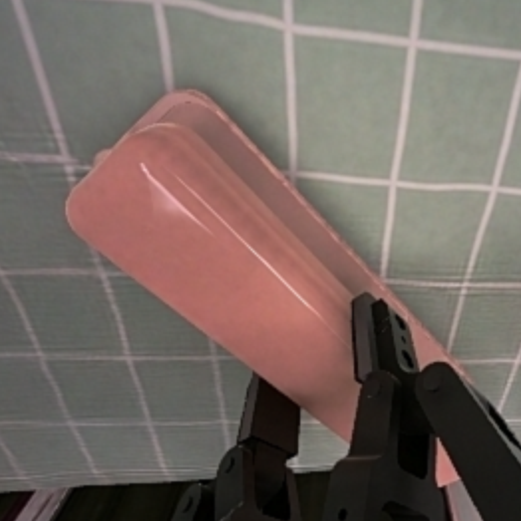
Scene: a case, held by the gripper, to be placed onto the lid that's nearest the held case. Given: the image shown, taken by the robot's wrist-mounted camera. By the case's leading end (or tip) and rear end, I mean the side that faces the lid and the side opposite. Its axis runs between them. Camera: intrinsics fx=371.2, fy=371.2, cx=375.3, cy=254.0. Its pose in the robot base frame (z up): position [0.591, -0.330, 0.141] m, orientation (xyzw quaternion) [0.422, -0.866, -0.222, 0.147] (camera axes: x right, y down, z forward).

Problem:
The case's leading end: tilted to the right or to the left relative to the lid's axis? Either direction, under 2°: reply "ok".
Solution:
right
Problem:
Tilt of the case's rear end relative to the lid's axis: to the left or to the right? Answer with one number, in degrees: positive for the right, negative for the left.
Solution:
-4
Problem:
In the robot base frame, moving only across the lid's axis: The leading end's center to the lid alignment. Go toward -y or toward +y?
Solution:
-y
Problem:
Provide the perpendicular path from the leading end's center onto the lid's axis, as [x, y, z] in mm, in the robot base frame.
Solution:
[3.8, -4.0, 0.0]
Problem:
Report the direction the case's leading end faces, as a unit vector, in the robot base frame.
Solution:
[-0.05, -0.05, -1.00]
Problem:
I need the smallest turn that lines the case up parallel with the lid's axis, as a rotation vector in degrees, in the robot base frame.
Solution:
[3, -3, 0]
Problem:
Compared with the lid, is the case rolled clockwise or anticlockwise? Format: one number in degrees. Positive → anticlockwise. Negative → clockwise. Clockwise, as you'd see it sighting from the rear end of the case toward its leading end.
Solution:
0
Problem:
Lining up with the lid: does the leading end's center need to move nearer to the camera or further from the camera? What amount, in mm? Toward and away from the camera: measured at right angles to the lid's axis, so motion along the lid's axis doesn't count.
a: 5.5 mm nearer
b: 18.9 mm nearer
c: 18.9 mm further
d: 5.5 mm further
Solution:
a
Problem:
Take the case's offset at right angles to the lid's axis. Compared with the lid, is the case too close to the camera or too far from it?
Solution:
Too far
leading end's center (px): (326, 336)
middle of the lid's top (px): (329, 306)
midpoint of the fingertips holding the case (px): (324, 345)
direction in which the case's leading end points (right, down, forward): [0.00, -0.50, 0.86]
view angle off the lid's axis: 39°
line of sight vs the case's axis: 43°
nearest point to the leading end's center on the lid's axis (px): (328, 326)
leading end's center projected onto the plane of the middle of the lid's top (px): (328, 315)
